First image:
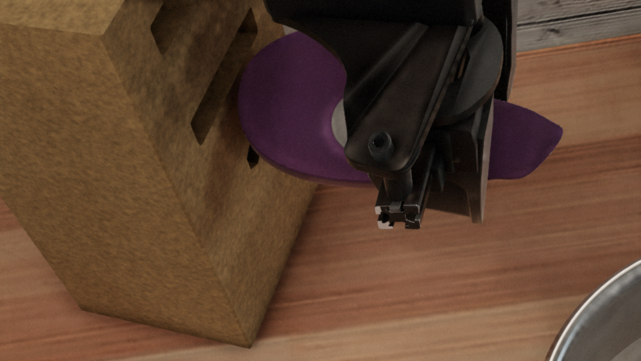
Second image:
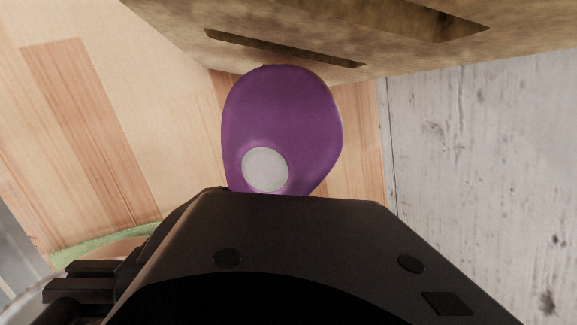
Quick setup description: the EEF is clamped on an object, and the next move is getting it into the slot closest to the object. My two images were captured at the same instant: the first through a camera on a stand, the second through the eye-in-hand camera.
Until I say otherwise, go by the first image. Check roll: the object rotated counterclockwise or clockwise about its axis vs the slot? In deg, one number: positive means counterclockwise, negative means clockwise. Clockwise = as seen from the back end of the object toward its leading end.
21.9
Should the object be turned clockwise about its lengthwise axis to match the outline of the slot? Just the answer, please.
Yes
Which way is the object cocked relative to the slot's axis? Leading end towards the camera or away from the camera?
Towards
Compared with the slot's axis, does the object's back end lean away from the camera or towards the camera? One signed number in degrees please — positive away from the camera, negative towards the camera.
10.6
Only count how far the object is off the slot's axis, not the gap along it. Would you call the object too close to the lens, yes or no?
No
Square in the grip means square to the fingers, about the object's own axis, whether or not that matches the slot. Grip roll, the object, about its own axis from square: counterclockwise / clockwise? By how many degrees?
16.9° counterclockwise
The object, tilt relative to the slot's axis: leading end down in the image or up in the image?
Up
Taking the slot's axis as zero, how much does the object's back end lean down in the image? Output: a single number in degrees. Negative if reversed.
2.6
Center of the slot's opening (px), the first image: (226, 74)
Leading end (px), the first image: (241, 89)
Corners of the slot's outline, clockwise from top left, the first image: (250, 5), (258, 31), (200, 148), (189, 122)
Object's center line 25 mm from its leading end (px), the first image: (328, 105)
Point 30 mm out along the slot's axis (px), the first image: (329, 88)
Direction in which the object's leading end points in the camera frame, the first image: [-0.97, -0.19, 0.14]
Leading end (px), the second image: (287, 63)
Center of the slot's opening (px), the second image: (288, 50)
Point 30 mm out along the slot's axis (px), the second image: (273, 155)
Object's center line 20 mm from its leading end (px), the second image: (282, 126)
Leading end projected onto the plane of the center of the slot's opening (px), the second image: (289, 56)
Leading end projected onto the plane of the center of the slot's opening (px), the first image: (234, 88)
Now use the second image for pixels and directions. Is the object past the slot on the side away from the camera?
Yes
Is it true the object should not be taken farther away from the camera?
Yes
